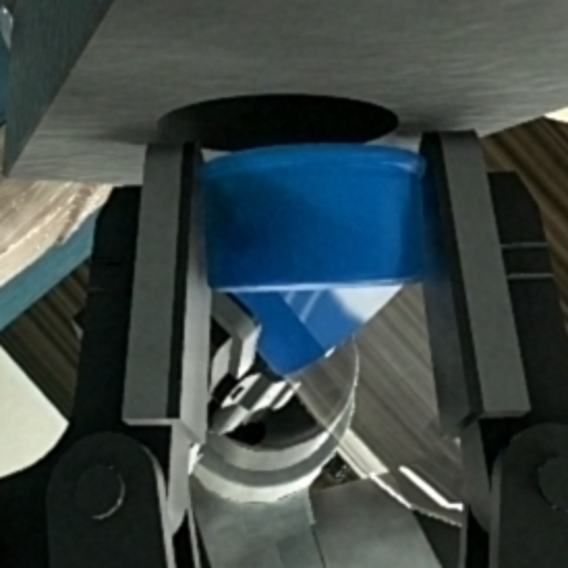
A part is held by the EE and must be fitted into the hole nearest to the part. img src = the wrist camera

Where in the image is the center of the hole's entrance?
(277, 128)
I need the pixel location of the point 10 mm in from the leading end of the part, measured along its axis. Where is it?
(313, 232)
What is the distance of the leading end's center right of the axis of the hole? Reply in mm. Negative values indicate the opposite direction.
4.7
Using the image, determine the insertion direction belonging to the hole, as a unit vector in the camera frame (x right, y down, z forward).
[-0.02, -0.97, 0.24]
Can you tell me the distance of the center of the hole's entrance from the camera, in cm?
10.9 cm
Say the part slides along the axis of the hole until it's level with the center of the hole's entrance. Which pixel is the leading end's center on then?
(310, 130)
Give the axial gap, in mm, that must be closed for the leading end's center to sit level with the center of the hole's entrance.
4.8 mm
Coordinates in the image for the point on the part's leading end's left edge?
(197, 166)
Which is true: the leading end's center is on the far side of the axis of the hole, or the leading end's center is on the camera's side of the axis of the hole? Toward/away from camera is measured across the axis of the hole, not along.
Far side
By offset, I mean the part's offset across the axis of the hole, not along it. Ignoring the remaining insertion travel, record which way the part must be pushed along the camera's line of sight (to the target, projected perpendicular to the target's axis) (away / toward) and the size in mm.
Toward, 2.1 mm
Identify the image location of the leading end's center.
(311, 163)
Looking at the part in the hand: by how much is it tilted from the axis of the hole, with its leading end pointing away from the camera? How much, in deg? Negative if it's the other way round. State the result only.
0
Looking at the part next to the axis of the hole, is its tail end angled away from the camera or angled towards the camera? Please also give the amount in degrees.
0 degrees
